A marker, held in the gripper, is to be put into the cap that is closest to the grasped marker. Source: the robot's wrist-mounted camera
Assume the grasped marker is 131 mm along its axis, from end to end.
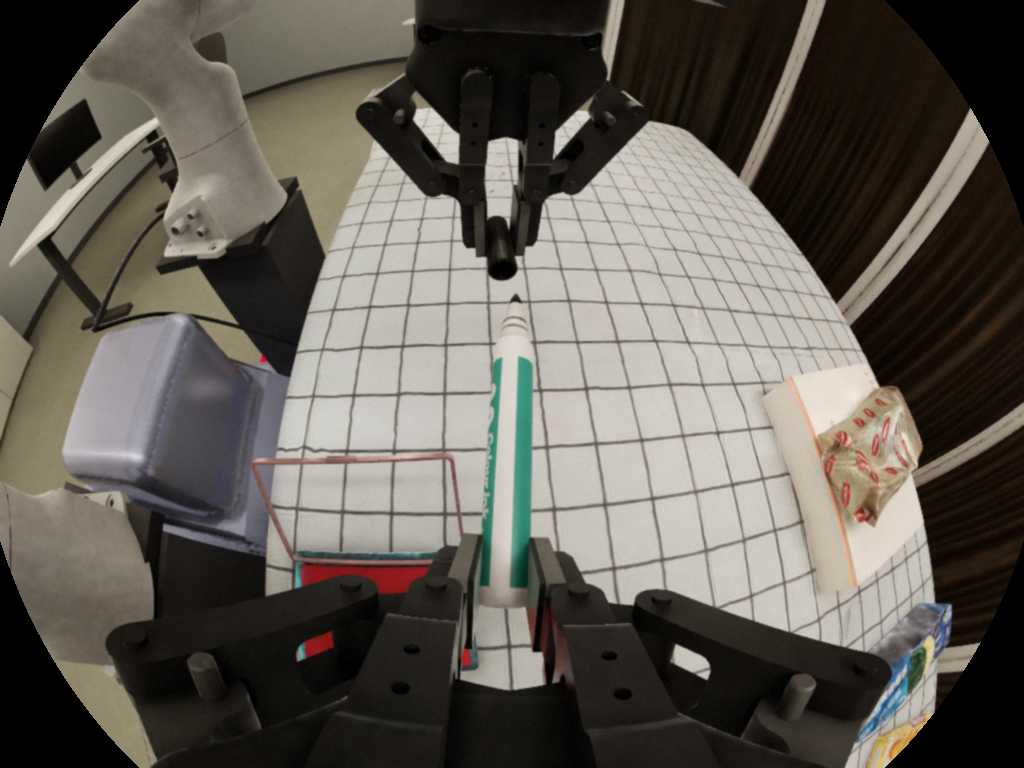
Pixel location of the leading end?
[516, 294]
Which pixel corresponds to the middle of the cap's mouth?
[502, 270]
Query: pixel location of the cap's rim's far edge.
[504, 279]
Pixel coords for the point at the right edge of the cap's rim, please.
[514, 268]
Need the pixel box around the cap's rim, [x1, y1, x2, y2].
[490, 261, 514, 279]
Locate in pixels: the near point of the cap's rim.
[501, 261]
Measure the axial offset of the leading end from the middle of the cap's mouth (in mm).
25.9
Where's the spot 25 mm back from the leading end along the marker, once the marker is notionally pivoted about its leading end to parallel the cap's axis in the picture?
[522, 336]
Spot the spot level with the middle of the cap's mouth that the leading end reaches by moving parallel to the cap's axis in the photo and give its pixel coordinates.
[510, 259]
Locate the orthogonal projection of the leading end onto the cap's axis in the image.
[507, 306]
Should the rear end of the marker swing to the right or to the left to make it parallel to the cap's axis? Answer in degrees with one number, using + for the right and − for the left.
8
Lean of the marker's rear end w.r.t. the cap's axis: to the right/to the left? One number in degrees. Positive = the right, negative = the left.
-8
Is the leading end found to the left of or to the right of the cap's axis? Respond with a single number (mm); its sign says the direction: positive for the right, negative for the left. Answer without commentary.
4.7
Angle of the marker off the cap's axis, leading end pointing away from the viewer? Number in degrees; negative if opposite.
1
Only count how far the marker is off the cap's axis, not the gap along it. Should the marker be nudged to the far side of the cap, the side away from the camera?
Yes
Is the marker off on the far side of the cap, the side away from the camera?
No
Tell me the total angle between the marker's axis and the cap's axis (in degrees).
8
